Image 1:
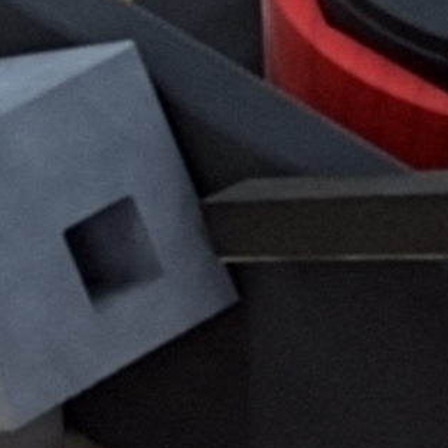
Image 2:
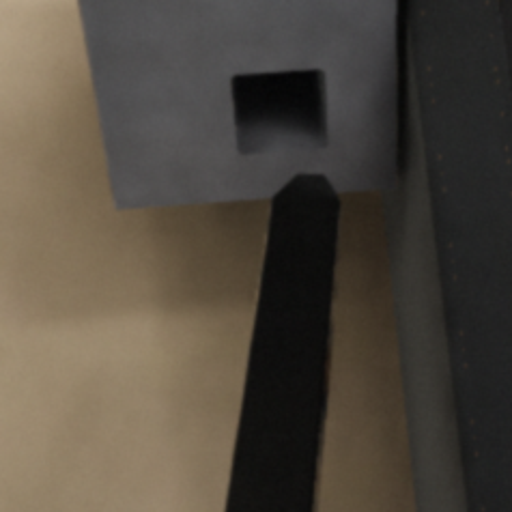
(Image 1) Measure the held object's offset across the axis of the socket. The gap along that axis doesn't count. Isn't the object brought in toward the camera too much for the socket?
No

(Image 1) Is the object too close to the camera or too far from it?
Too far

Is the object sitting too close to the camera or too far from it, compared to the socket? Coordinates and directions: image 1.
Too far

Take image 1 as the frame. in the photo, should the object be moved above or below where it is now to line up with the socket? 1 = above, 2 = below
2

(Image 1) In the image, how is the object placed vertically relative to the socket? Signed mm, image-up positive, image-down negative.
+2.5 mm

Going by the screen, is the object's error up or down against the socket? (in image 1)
The error is up on the screen.

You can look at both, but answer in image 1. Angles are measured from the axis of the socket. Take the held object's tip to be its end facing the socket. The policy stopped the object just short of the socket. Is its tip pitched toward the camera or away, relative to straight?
Its tip is pitched away from the camera.

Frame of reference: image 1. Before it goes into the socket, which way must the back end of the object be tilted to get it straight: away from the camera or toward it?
The back end must be tilted 9° away from the camera.

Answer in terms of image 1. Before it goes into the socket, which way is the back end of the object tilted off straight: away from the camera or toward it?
The back end is tilted 9° toward the camera.
